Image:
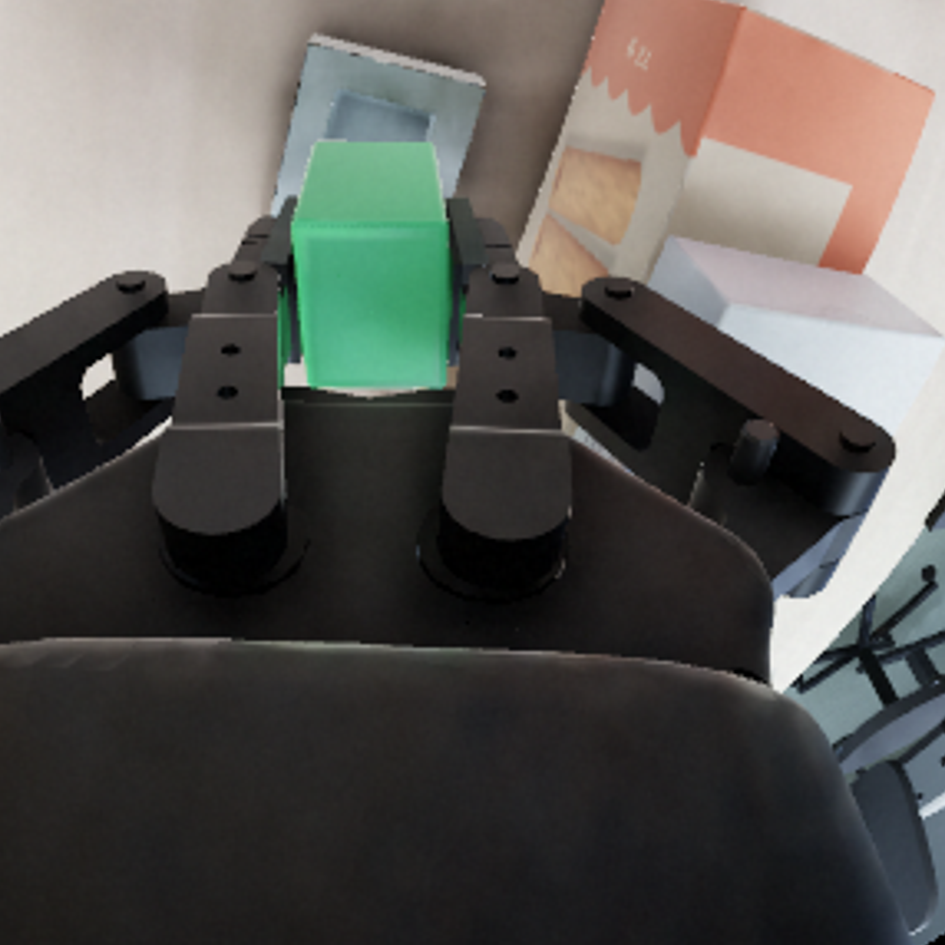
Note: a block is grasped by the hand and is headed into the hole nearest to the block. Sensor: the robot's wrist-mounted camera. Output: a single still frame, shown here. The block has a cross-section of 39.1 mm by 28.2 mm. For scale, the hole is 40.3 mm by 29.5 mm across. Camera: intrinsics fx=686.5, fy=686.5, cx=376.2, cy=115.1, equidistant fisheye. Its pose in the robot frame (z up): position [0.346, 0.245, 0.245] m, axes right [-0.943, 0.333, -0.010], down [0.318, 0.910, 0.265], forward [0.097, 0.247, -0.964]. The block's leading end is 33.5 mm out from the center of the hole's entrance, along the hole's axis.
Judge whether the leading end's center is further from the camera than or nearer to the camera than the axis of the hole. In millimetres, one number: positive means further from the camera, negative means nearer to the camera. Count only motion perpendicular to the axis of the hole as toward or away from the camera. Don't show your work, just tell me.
0.0
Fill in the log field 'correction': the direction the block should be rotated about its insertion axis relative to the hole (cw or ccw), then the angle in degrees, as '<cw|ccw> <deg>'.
cw 15
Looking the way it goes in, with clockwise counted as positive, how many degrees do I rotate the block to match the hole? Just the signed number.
+15
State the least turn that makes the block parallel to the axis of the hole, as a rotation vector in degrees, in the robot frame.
[4, -2, 0]
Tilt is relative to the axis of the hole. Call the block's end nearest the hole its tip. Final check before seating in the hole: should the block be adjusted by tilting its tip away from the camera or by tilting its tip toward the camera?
It should be adjusted by tilting its tip 4° away from the camera.
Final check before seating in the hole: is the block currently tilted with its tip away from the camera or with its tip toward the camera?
It is tilted with its tip 4° toward the camera.
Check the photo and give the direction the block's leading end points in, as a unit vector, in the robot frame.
[-0.03, -0.06, -1.00]
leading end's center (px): (377, 215)
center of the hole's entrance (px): (370, 167)
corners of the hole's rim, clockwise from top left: (335, 87), (439, 113), (402, 241), (304, 218)
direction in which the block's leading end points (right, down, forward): [0.01, -0.33, 0.94]
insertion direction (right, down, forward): [0.01, -0.26, 0.96]
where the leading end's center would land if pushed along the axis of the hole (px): (378, 168)
